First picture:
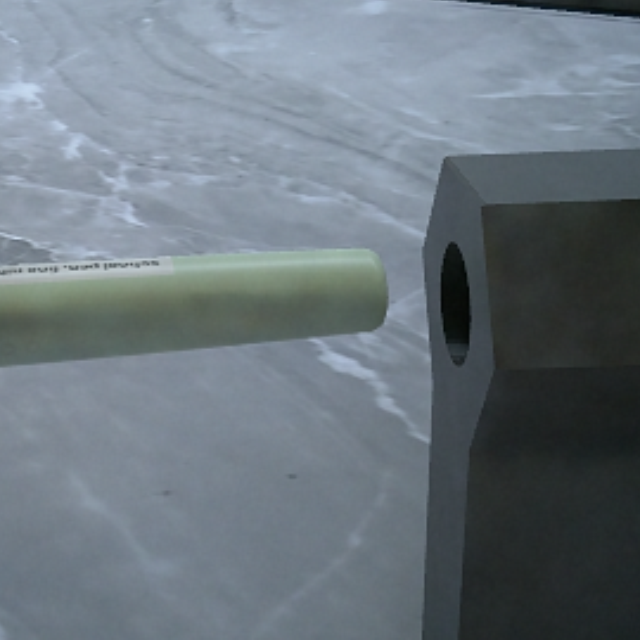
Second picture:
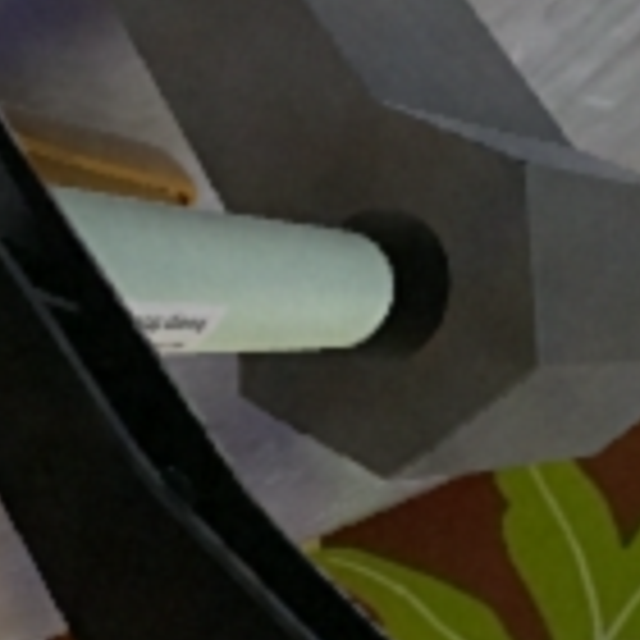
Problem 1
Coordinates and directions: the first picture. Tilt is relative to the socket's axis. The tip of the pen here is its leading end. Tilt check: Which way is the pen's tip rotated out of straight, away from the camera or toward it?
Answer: The tip is rotated 2.3° away from the camera.
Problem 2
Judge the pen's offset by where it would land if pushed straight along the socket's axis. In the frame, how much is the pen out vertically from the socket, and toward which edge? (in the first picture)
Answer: 2.1 mm, toward the top edge
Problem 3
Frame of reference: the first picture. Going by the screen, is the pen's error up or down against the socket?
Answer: The error is up on the screen.
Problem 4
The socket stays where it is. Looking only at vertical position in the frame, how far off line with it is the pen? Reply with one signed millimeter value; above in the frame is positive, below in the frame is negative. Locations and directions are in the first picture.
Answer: +2.1 mm
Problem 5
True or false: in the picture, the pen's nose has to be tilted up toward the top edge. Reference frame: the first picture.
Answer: False
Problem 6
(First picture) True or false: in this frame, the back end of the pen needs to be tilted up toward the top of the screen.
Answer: True
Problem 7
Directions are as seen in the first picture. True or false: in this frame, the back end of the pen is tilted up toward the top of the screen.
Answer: False
